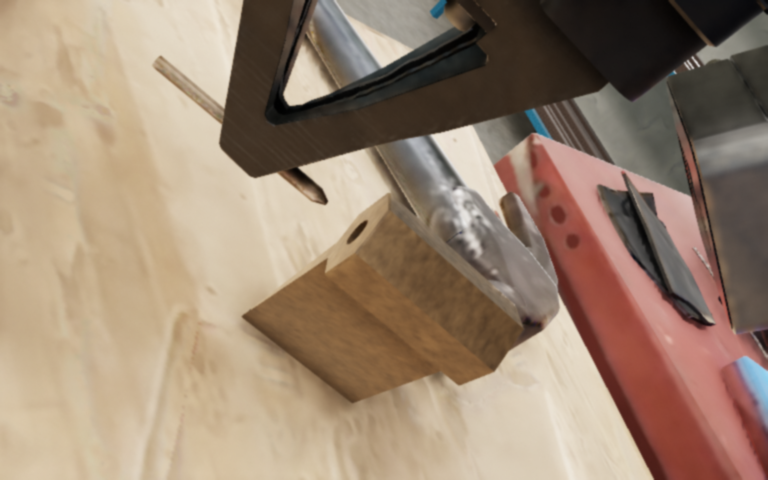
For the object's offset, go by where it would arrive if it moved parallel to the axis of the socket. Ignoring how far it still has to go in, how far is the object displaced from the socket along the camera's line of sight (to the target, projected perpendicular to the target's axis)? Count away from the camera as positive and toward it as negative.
+3.2 mm

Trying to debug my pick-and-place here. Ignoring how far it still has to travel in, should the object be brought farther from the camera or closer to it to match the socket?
Closer

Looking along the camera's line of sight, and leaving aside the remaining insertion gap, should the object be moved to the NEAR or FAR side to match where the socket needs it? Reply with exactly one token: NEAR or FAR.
NEAR
